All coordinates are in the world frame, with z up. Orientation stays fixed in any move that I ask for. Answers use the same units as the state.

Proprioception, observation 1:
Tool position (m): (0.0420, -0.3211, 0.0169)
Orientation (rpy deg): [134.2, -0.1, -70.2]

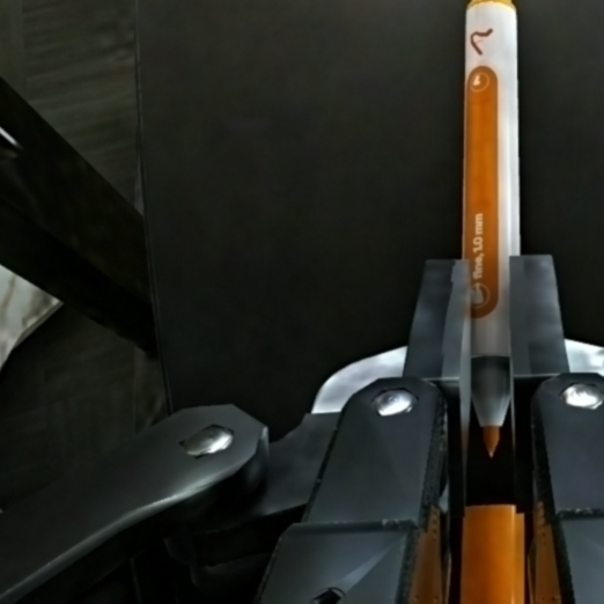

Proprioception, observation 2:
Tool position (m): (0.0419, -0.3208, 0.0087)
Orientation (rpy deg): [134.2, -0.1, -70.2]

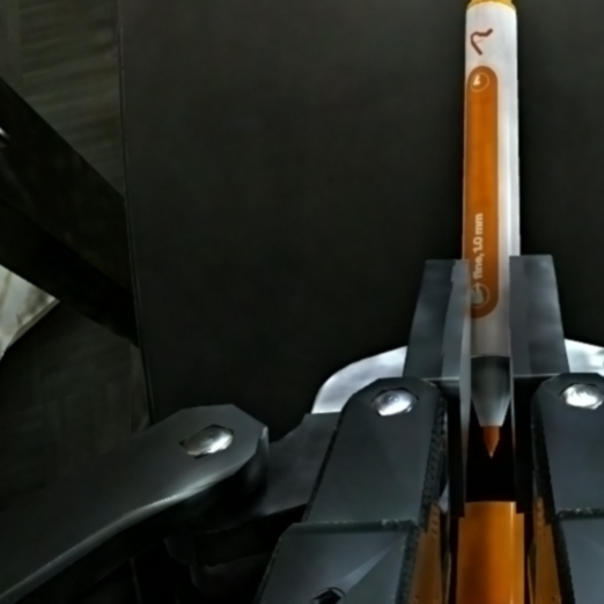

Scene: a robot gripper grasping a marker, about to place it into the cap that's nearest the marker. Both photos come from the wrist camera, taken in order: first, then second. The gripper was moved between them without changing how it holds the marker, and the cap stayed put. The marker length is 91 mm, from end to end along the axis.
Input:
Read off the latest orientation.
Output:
[134.2, -0.1, -70.2]
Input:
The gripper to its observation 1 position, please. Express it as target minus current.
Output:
(0.0001, -0.0003, 0.0082)
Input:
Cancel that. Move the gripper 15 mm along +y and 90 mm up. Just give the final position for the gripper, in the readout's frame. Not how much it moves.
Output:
(0.0419, -0.3058, 0.0987)
